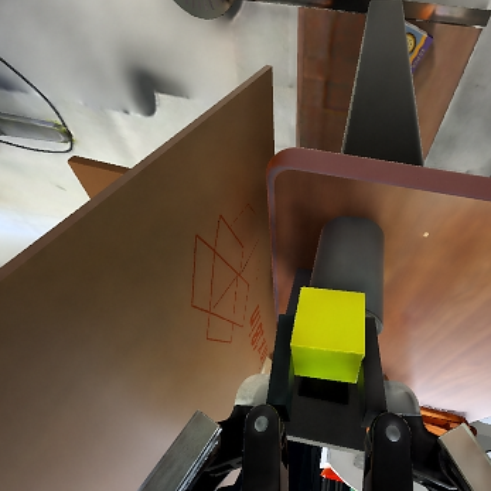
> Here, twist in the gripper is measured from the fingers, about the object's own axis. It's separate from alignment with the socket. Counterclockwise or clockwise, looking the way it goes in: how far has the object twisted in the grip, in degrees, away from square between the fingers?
clockwise, 5 degrees
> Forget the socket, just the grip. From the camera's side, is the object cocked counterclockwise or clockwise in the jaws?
clockwise
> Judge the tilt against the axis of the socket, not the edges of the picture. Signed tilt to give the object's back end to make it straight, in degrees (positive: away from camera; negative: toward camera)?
-5°
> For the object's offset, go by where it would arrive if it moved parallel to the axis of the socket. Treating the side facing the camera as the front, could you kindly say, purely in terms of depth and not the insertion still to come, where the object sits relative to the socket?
In front of it
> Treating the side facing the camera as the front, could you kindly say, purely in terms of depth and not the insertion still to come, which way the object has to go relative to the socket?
Toward the back
